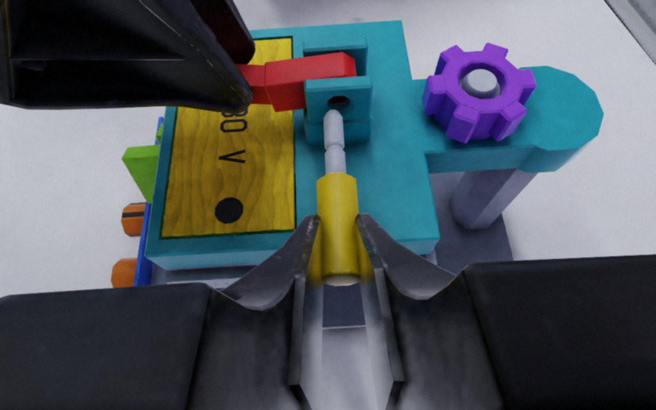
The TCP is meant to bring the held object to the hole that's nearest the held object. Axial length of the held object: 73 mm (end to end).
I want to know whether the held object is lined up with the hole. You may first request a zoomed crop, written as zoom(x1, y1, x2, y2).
zoom(280, 80, 400, 200)
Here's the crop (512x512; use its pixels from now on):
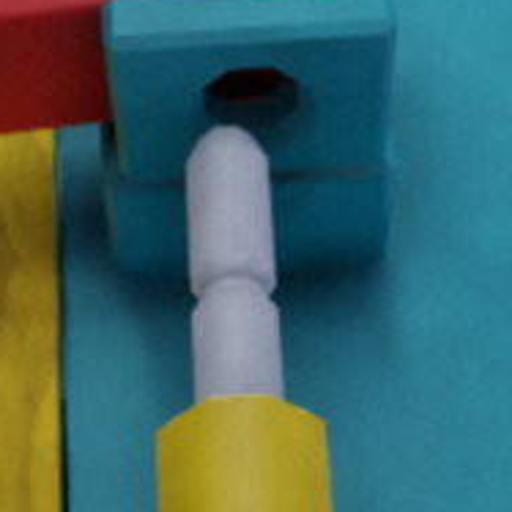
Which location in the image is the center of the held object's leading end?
(225, 141)
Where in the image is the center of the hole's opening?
(252, 108)
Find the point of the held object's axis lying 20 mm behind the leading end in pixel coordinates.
(234, 308)
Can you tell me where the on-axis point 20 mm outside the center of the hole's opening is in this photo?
(262, 278)
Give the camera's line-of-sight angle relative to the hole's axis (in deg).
52°
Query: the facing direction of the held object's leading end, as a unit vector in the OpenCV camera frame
[-0.04, -0.89, 0.45]
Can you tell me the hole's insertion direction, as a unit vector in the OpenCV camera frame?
[-0.04, -0.91, 0.41]
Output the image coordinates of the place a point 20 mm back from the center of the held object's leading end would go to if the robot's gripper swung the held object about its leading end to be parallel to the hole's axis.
(234, 313)
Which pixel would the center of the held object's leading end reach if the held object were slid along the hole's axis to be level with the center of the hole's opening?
(224, 112)
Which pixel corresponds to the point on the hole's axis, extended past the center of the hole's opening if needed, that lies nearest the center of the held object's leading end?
(254, 137)
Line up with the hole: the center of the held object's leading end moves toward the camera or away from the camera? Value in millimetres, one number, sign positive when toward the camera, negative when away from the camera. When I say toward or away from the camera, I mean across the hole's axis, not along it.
0.4
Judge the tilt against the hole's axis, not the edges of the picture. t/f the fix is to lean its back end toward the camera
false
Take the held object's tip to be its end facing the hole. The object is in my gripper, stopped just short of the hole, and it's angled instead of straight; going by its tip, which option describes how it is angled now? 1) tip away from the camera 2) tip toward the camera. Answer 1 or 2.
1
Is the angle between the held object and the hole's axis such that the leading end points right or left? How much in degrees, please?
0°
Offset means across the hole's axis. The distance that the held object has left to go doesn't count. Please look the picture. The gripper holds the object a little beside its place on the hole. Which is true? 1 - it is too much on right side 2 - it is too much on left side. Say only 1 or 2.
2
